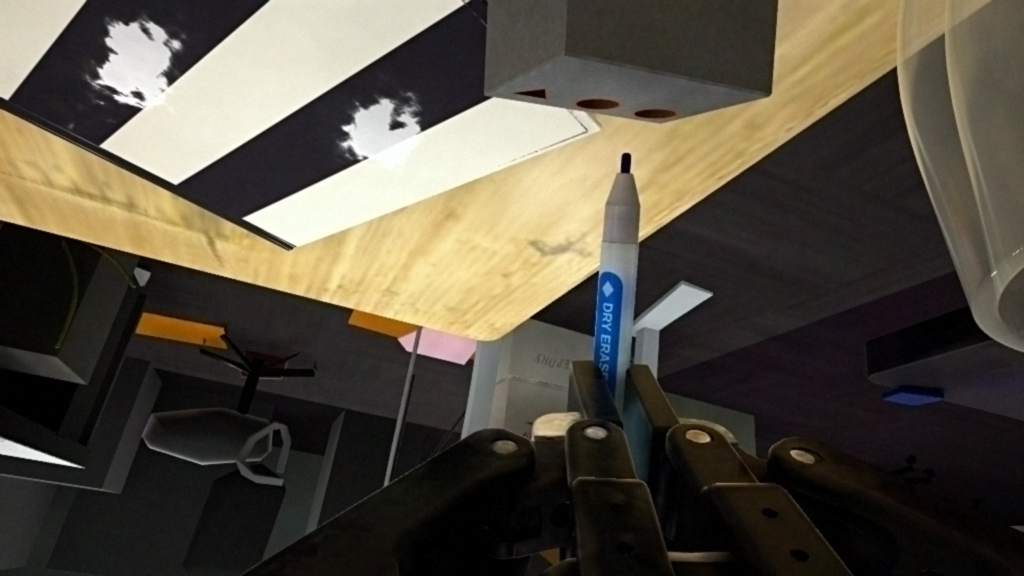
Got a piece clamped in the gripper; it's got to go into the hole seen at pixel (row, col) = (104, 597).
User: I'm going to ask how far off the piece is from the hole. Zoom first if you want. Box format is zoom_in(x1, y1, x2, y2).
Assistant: zoom_in(500, 60, 780, 340)
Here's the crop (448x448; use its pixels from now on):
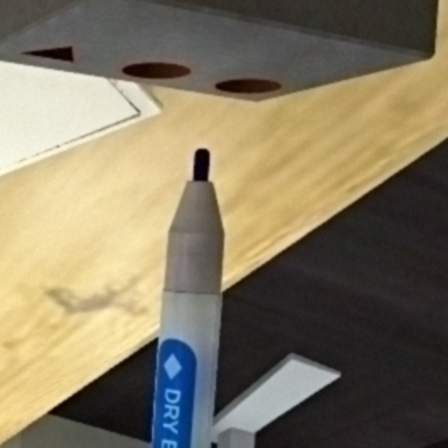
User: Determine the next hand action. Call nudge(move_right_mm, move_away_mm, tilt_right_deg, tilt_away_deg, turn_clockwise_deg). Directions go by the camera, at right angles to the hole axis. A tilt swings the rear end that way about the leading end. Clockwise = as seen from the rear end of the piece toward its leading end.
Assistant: nudge(-7.8, -0.1, 1, -6, 0)
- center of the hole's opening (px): [156, 71]
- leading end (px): [202, 148]
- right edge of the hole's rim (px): [191, 71]
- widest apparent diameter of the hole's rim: 69 px
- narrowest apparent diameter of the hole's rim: 16 px
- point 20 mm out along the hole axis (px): [149, 200]
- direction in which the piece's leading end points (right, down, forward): [0.04, -0.99, -0.17]
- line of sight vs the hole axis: 77°
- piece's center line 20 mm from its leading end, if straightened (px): [195, 277]
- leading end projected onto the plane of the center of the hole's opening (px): [207, 71]
